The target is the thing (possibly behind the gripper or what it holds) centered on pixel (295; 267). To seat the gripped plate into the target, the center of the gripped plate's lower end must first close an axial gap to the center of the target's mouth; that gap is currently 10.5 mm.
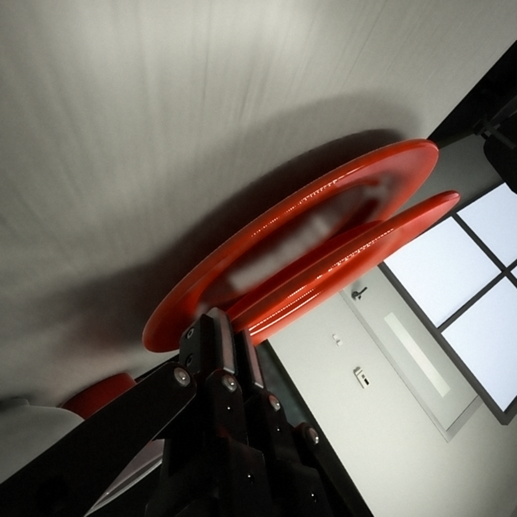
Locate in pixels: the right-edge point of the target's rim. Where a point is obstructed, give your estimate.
(421, 181)
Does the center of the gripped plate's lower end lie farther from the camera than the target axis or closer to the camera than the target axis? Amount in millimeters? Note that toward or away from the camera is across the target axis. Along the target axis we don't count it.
Hard to tell from this view: probably between 10.0 mm closer and 10.0 mm farther. A closer look or another angle would help.
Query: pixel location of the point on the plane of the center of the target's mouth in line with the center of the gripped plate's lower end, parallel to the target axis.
(286, 274)
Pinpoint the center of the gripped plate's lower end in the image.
(293, 284)
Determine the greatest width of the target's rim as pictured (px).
332 px
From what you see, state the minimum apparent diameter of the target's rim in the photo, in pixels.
65 px
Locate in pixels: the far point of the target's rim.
(303, 283)
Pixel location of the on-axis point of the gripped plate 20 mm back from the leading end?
(306, 304)
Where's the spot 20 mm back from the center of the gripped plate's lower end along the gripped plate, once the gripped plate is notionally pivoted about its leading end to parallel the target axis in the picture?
(306, 304)
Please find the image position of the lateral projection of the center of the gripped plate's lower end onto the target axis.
(302, 277)
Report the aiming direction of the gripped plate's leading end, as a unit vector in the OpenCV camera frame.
[-0.53, -0.81, 0.26]
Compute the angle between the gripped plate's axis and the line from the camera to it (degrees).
82 degrees
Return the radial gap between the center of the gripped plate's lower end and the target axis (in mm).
9.4 mm
